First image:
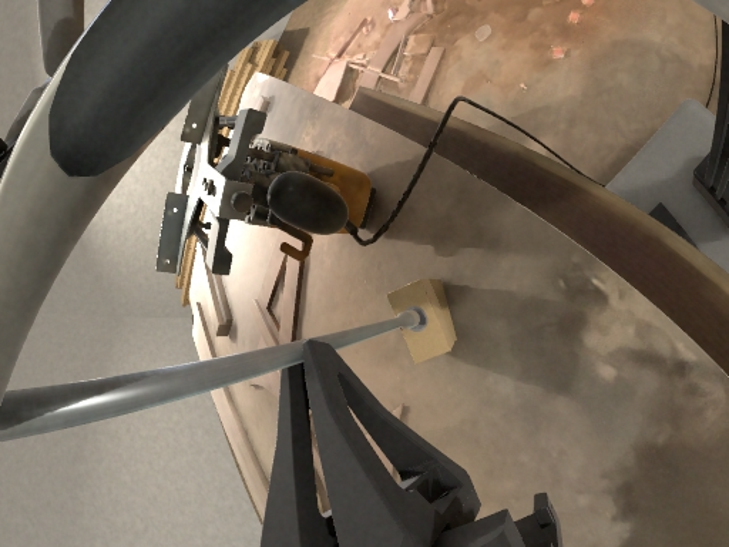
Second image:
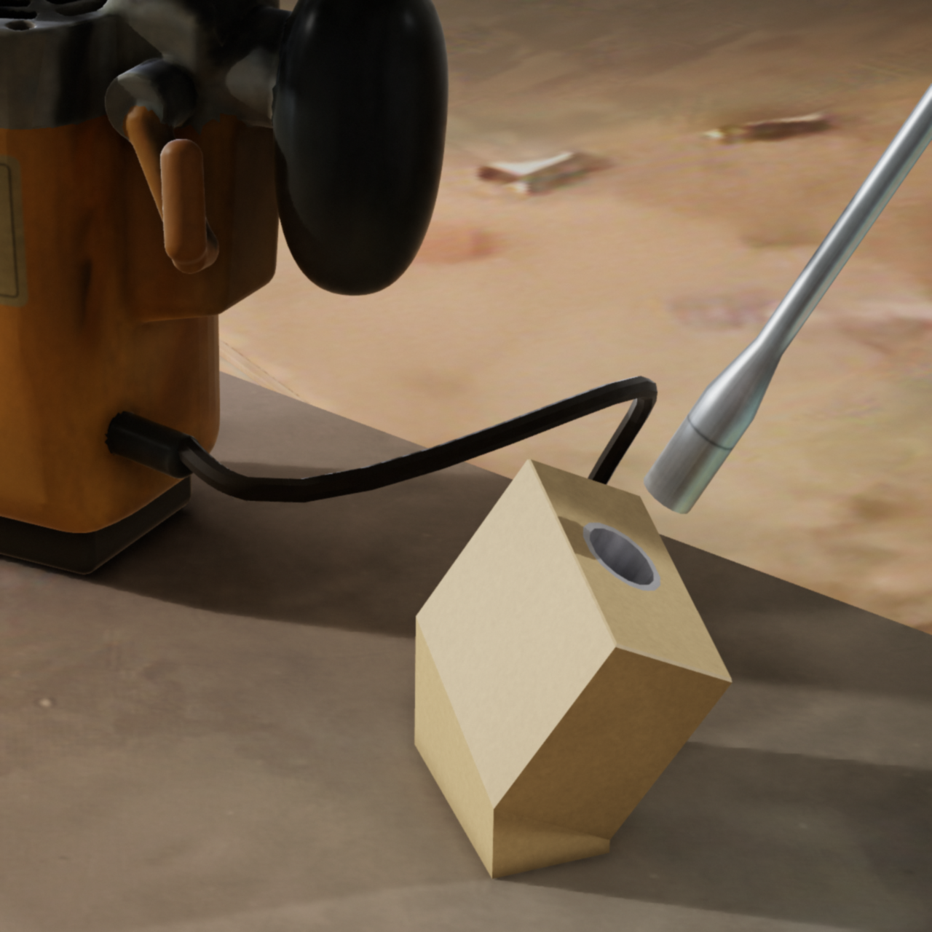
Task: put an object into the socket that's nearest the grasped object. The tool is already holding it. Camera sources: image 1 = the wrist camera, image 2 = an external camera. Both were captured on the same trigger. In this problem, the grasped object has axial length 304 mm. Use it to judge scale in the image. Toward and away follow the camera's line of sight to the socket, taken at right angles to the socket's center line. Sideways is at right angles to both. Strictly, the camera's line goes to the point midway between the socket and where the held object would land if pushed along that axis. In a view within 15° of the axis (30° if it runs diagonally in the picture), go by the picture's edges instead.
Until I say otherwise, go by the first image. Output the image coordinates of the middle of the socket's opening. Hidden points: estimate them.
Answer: (415, 319)
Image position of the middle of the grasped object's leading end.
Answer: (412, 318)
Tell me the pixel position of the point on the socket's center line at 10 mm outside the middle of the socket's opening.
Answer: (413, 320)
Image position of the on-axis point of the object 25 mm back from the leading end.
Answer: (405, 319)
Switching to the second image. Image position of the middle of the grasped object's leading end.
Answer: (666, 495)
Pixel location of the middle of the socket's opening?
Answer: (621, 556)
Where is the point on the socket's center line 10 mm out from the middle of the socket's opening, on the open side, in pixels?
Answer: (643, 527)
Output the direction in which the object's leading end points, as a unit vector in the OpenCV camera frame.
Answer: [-0.50, 0.79, 0.37]
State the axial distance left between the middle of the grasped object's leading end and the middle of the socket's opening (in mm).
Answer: 19.5 mm
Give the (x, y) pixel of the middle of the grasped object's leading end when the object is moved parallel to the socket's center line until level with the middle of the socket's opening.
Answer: (624, 552)
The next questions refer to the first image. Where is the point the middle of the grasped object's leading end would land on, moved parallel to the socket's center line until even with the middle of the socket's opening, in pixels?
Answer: (416, 316)
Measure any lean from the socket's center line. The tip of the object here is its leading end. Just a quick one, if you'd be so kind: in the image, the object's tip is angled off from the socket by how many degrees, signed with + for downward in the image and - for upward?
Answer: +4°
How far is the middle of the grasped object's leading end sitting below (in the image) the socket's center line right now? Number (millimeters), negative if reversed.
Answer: -2.8
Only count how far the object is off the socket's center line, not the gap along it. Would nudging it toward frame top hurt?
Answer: Yes
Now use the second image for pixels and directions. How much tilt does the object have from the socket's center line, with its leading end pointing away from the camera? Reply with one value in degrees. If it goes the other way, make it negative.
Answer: -3
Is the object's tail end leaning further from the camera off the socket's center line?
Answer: yes
